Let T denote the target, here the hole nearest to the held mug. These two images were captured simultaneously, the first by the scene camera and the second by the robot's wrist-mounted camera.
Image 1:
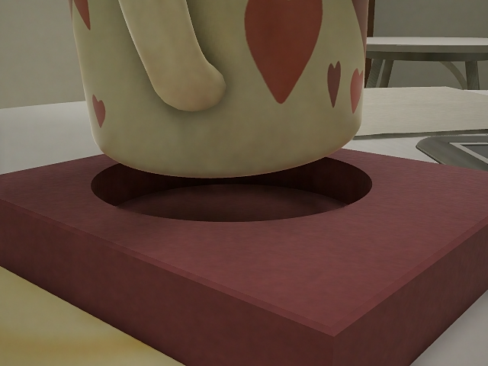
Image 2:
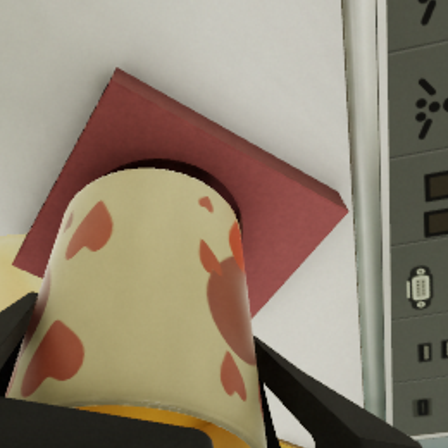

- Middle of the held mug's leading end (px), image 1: [227, 127]
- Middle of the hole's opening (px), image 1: [232, 176]
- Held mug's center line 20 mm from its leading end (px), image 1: [223, 61]
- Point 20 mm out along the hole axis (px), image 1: [231, 109]
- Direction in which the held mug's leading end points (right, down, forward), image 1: [0.05, 0.90, 0.43]
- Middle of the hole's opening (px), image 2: [159, 233]
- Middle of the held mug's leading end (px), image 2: [151, 234]
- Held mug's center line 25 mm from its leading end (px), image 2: [147, 277]
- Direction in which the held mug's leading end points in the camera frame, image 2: [0.03, -0.62, 0.79]
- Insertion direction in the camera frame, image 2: [0.02, -0.47, 0.88]
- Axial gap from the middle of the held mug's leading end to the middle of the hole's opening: 13 mm
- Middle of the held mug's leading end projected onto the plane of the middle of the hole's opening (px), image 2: [153, 218]
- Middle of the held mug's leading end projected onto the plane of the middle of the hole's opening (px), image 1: [228, 169]

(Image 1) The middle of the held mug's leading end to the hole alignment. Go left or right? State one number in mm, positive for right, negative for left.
1

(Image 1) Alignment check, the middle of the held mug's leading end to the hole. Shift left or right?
Right

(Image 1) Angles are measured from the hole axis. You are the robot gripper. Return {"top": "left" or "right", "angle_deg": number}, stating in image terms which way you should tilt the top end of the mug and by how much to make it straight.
{"top": "right", "angle_deg": 3}

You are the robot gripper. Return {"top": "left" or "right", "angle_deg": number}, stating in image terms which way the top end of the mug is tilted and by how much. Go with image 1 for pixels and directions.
{"top": "left", "angle_deg": 3}

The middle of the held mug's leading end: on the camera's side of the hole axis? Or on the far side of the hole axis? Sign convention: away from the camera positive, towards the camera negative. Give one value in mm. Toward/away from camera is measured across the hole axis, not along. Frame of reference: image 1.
9

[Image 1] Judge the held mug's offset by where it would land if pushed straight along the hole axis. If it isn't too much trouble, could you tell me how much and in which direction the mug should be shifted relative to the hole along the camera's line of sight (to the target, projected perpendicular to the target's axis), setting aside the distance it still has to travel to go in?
9 mm toward the camera

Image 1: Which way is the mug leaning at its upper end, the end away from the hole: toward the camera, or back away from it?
Toward the camera

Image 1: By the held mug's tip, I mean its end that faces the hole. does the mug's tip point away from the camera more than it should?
yes
